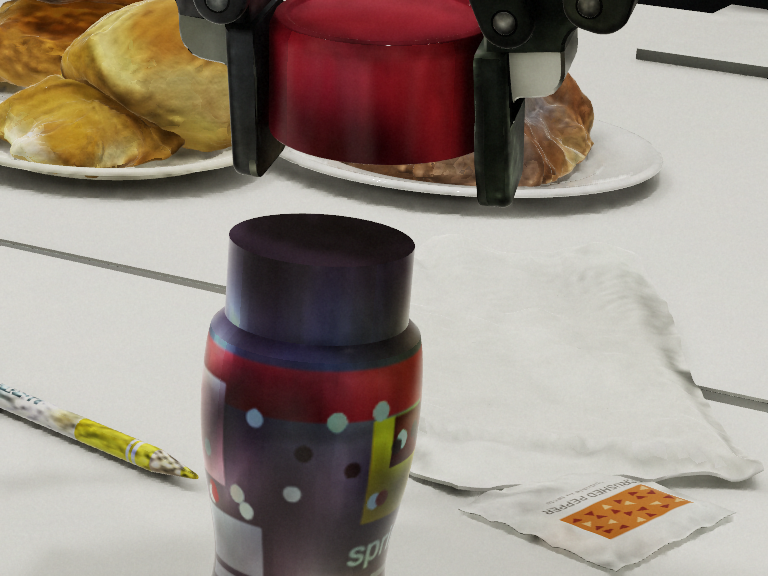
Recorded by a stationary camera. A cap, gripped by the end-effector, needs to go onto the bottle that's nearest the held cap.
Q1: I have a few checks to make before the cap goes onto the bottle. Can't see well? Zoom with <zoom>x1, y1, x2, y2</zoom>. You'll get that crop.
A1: <zoom>60, 0, 530, 470</zoom>
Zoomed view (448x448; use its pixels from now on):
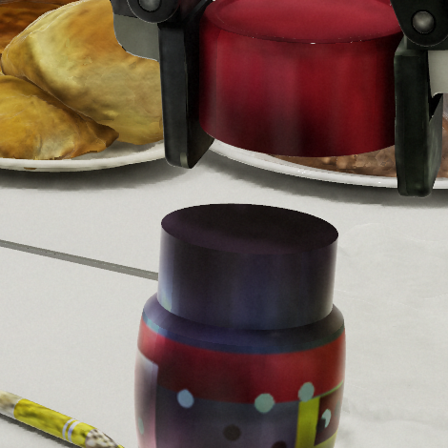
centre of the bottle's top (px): (249, 226)
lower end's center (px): (307, 122)
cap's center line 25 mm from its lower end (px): (310, 21)
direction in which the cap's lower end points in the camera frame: [-0.03, 0.92, 0.40]
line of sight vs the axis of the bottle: 74°
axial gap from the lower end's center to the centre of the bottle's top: 22.0 mm
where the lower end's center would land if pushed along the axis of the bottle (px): (301, 210)

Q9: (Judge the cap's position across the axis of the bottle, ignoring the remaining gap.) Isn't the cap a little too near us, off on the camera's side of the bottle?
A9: No

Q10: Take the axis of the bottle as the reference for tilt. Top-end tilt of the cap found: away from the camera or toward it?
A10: The top end is tilted 6° toward the camera.

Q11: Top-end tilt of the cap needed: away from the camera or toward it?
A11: The top end needs tilting 6° away from the camera.
